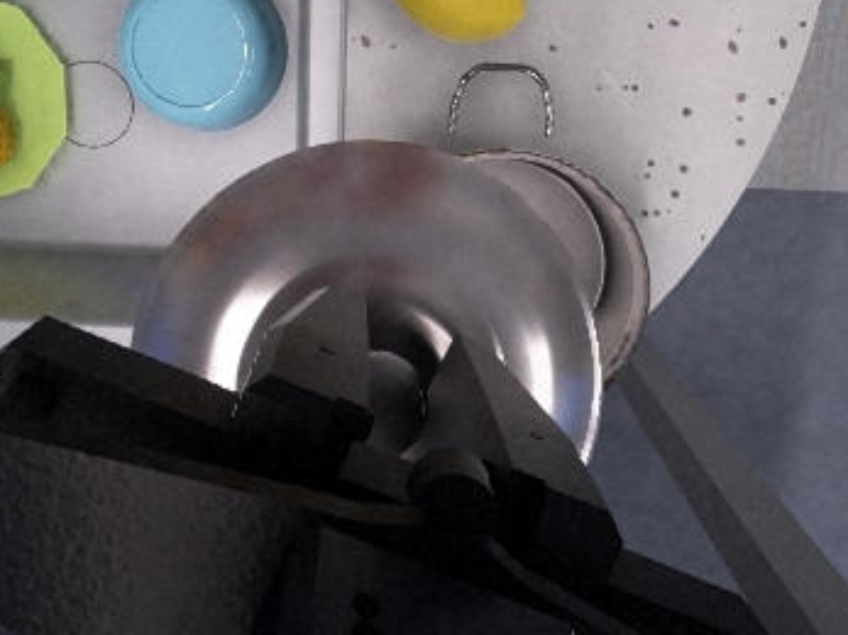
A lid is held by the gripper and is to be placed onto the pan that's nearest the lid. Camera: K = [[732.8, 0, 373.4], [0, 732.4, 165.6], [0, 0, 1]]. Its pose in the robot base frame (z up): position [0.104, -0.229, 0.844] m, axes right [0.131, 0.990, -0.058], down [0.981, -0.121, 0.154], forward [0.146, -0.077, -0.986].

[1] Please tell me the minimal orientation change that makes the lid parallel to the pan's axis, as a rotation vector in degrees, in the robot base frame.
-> [8, 11, 0]
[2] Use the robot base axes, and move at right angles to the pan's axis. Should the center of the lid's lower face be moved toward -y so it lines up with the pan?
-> No
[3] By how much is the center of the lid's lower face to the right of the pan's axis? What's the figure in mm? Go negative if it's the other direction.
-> -35.9
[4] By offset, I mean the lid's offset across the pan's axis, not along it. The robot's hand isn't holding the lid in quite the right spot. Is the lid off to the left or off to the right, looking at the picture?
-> It's off to the left.
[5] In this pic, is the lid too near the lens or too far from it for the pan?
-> Too near
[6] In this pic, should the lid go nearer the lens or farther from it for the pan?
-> Farther
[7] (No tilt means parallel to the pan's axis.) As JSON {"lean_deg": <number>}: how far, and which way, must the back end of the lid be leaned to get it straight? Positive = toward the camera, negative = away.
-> {"lean_deg": -11}
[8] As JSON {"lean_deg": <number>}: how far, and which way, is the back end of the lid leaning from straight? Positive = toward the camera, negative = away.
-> {"lean_deg": 11}
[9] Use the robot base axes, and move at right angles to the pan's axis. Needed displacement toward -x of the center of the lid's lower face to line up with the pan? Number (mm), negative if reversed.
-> -18.7
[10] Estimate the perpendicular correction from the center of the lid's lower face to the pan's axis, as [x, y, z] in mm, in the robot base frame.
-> [18.7, 35.9, 0.0]
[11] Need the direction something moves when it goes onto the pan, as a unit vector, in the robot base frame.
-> [0.00, 0.00, -1.00]
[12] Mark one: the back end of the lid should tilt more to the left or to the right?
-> left
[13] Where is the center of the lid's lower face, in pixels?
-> (369, 375)
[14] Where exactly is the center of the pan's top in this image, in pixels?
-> (500, 294)
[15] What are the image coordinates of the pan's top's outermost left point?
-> (354, 310)
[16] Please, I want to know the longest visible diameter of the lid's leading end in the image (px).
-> 480 px
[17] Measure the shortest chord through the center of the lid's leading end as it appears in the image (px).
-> 469 px
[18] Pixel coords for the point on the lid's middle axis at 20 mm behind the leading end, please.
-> (374, 402)
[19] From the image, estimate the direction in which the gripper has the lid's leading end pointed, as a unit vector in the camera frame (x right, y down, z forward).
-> [-0.05, 0.05, 1.00]
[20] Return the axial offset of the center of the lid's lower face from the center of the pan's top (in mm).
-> 94.3 mm
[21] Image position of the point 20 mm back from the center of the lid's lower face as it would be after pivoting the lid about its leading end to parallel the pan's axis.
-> (362, 424)
